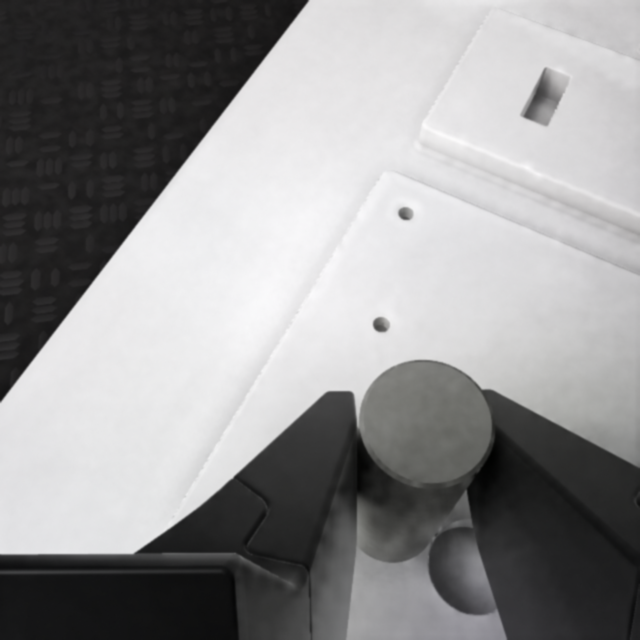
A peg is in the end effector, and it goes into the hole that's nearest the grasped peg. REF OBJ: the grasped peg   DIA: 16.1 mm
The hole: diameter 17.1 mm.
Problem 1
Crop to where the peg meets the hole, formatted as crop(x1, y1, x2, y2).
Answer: crop(230, 250, 620, 640)
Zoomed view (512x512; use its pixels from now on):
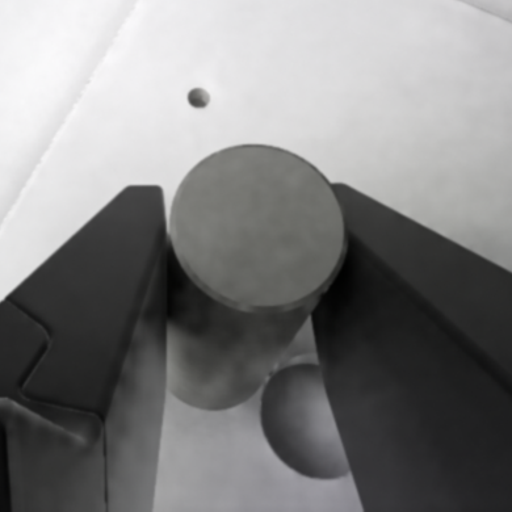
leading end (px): x=210, y=349
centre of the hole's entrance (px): x=320, y=414
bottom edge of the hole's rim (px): x=326, y=479
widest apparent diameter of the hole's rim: 129 px
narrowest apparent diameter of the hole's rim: 116 px
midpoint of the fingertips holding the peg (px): x=221, y=230
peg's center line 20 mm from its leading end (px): x=225, y=310
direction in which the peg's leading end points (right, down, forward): [0.00, 0.46, 0.89]
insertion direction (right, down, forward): [-0.02, 0.45, 0.89]
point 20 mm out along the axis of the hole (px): x=353, y=390
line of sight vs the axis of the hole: 15 degrees
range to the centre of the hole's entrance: 15.0 cm
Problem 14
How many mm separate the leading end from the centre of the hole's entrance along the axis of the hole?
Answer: Hard to tell when looking along the axis: roughly 9 to 25 mm. A side view would help.
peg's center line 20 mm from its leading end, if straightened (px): x=229, y=312
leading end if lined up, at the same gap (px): x=340, y=400
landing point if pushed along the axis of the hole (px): x=201, y=367
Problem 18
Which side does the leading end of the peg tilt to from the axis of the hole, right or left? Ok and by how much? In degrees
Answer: right, 1 degree
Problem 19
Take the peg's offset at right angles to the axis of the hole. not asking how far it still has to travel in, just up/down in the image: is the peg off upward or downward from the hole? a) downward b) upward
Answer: b
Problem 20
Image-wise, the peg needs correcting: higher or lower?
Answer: Lower
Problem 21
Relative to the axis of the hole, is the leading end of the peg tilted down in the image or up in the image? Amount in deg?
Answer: down, 1 degree
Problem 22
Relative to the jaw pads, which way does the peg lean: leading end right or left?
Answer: left
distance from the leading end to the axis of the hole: 18 mm
